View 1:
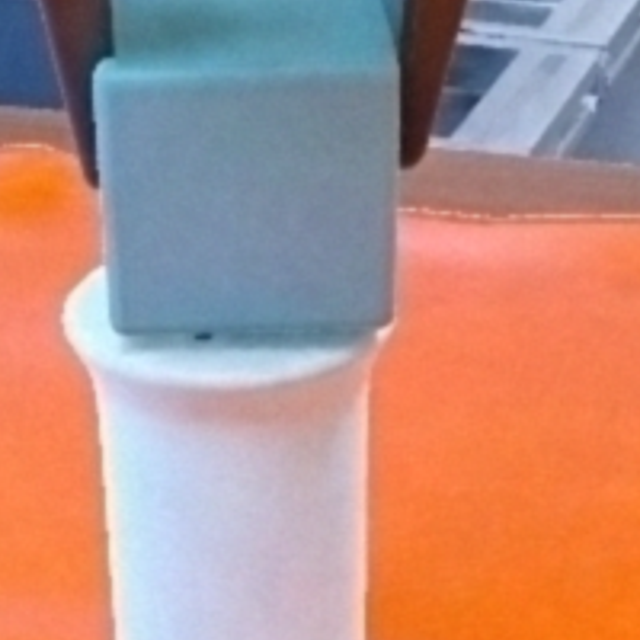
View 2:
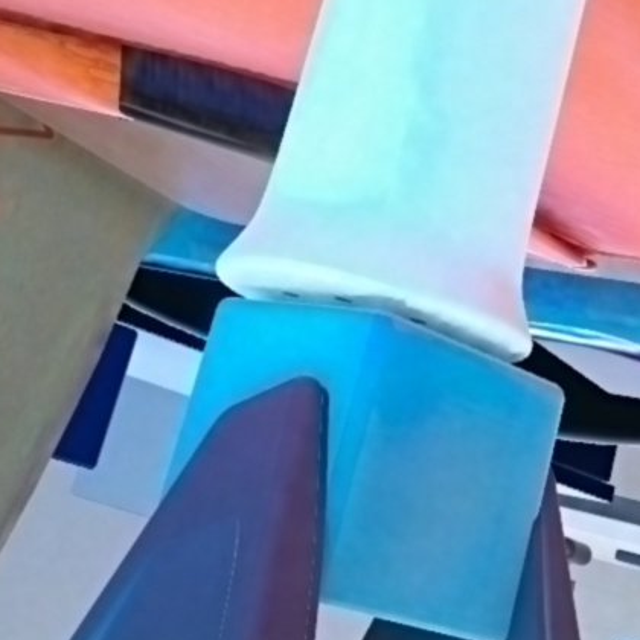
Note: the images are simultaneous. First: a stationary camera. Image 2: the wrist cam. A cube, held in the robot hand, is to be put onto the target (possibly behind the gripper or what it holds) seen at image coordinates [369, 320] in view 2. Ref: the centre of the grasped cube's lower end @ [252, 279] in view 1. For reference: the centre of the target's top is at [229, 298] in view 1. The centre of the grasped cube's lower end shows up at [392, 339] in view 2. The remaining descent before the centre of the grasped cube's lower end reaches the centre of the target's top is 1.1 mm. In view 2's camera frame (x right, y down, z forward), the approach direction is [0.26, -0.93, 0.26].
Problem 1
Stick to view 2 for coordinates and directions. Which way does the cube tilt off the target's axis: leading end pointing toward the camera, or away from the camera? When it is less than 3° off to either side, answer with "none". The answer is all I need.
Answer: none
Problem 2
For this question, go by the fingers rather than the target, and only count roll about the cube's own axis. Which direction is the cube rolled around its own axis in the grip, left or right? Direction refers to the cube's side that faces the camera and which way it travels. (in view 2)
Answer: right
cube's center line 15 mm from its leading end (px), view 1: [247, 114]
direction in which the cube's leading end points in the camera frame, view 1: [0.03, 0.82, 0.56]
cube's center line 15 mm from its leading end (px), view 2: [348, 505]
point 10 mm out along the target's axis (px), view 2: [339, 429]
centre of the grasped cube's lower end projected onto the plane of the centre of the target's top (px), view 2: [395, 328]
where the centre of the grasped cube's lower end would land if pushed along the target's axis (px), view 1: [252, 290]
